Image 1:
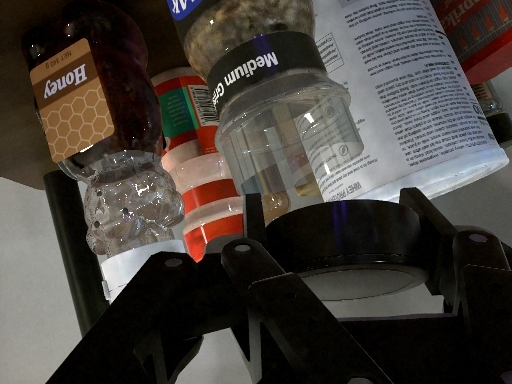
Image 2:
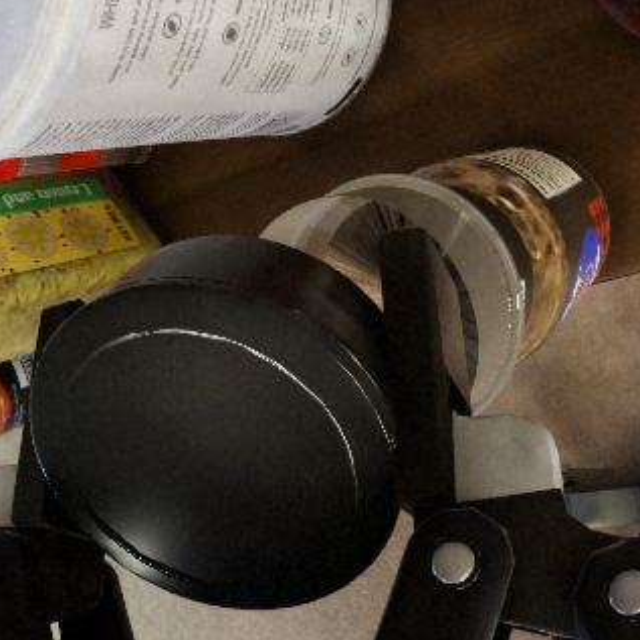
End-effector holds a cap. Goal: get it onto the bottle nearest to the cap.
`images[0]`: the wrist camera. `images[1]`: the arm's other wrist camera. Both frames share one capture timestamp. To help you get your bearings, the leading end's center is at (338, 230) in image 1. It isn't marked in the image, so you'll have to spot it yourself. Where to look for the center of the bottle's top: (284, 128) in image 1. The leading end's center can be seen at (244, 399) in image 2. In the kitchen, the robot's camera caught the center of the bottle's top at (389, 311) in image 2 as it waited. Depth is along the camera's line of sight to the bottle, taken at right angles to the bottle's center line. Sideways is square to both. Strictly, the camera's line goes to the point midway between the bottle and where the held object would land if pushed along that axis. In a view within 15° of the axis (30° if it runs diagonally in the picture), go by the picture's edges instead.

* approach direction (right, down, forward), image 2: [0.61, -0.14, 0.78]

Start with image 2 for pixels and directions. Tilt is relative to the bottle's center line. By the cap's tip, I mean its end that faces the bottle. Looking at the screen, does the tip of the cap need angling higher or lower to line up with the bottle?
Lower

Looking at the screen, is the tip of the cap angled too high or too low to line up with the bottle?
Too high
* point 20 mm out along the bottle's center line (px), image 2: (338, 339)
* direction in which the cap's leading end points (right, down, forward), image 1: [-0.04, -0.90, 0.43]
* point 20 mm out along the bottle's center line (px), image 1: (303, 178)
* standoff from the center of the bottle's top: 41.6 mm

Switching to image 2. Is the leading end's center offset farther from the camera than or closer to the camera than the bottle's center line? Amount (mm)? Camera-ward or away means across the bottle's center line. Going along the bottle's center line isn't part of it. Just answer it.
farther, 5.6 mm
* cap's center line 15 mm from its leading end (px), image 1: (344, 273)
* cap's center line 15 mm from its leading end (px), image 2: (210, 454)

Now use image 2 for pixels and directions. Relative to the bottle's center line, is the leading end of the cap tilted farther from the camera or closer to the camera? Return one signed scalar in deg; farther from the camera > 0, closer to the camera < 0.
11
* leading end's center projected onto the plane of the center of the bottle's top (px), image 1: (297, 121)
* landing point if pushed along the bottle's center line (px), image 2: (371, 328)

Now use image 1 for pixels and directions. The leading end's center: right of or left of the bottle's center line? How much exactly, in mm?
right, 5.4 mm

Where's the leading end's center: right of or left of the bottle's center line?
right
